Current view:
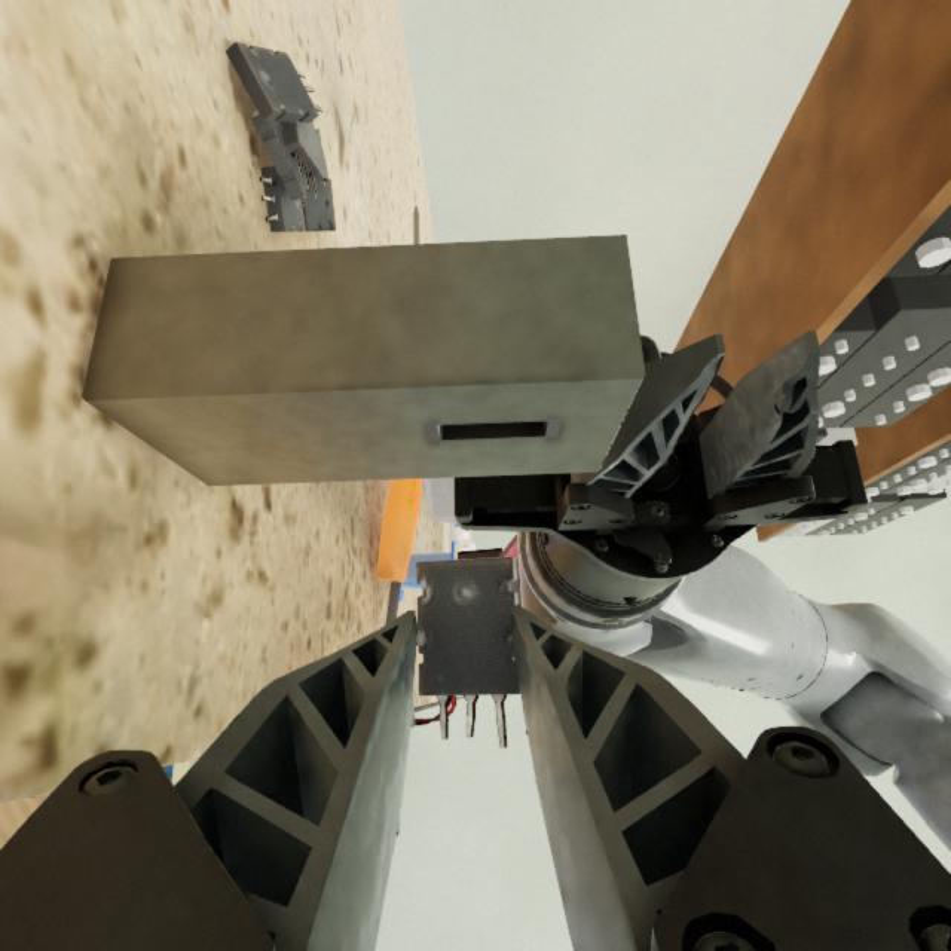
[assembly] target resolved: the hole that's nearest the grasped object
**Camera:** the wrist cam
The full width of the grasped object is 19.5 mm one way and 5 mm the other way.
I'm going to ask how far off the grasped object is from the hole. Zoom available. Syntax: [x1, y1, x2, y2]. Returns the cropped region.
[150, 390, 610, 850]
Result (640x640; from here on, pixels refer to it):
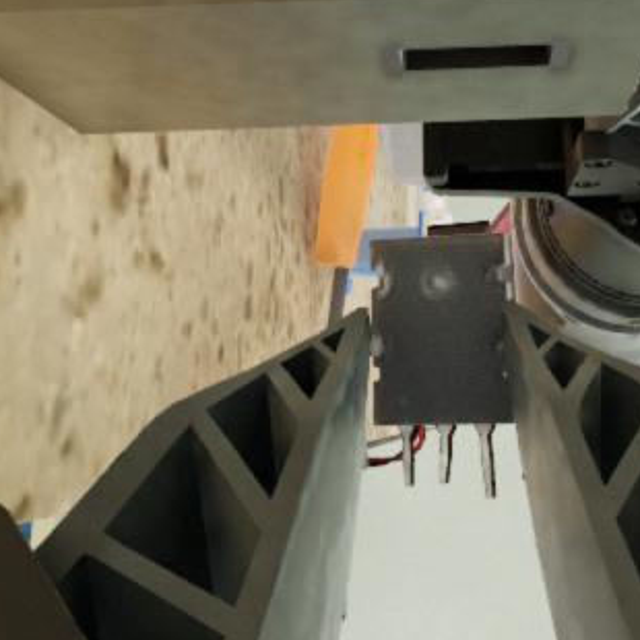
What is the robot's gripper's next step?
Tilt the grasped object's back end 8° closer to the camera, pivoting on its leading end. Roll it 9° clockwise, as seen from its back end. Move the grasped object 0.006 m right and 0.006 m closer to the camera. Then slide it straight in.
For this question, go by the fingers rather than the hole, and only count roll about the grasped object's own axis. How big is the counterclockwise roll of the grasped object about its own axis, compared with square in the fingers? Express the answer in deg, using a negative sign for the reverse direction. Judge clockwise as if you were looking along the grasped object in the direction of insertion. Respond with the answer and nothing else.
+12
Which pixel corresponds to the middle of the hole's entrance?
[475, 57]
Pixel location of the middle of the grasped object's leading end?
[439, 236]
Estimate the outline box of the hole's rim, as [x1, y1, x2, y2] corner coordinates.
[398, 44, 553, 70]
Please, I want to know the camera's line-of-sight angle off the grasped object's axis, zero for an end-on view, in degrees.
86°
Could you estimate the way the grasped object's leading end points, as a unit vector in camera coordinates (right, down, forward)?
[-0.04, -0.98, 0.20]
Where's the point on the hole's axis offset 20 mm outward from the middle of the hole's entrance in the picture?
[481, 189]
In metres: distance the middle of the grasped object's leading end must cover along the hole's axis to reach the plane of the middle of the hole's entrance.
0.025 m
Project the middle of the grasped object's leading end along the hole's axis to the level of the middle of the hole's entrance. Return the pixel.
[435, 75]
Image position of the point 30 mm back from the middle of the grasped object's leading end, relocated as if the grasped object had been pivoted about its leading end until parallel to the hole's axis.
[443, 460]
